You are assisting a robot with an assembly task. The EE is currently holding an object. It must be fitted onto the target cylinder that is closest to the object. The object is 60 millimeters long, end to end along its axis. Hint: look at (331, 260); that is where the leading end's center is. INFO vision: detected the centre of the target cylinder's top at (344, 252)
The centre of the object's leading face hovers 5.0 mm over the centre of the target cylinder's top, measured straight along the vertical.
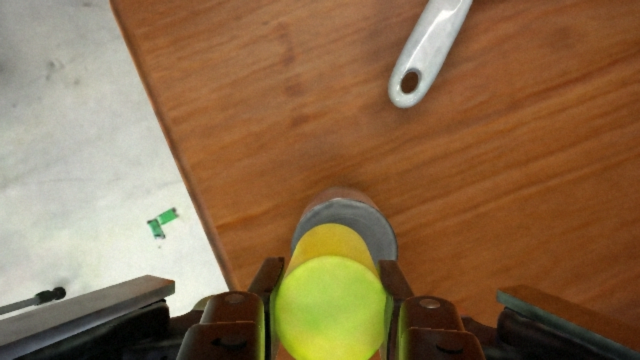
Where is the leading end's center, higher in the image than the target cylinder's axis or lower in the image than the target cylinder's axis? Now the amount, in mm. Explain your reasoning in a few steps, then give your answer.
Leading end at (331, 260), target cylinder at (344, 252)
Gap along the axis ≈ 5.0 mm
Pushed straight on, it lands at (331, 257)
Its miss has a component of 5.2 px down in the image
Scale that way ≈ 2.46 px/mm
Offset = 5.2 / 2.46 = 2.1 mm
Final answer: lower, 2.1 mm
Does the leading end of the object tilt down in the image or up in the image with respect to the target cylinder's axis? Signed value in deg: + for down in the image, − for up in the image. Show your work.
Leading end at (331, 260)
50 mm back along its center line: (331, 302)
If it were straight, that would be at (331, 306)
The difference has a component of 4.5 px up in the image
At about 3.55 px/mm, that's 4.5 / 3.55 = 1.3 mm
Its tail end leans asin(1.3 / 50) = 1° that way, so its leading end points down in the image
Final answer: 1
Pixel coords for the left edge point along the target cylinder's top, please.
(290, 252)
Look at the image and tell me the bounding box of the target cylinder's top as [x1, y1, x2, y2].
[290, 199, 398, 304]
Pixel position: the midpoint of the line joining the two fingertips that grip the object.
(331, 287)
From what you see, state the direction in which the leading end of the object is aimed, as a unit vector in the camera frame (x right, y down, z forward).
[0.03, -0.04, 1.00]
